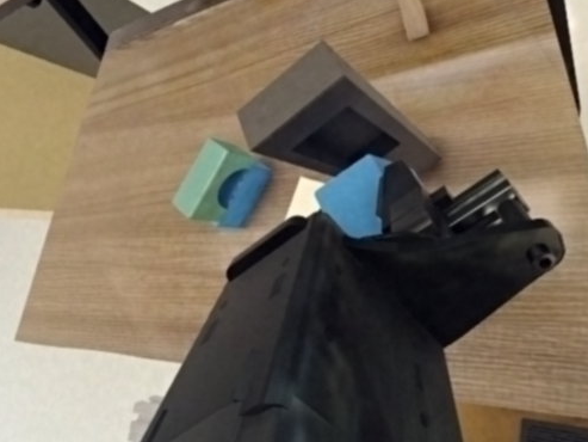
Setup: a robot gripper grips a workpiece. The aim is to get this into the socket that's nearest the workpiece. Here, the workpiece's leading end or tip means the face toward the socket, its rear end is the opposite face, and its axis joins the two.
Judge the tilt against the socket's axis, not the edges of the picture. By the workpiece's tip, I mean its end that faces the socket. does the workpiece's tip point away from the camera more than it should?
no
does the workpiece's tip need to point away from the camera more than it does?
yes
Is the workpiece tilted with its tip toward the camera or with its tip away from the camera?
It's tilted 6° with its tip toward the camera.
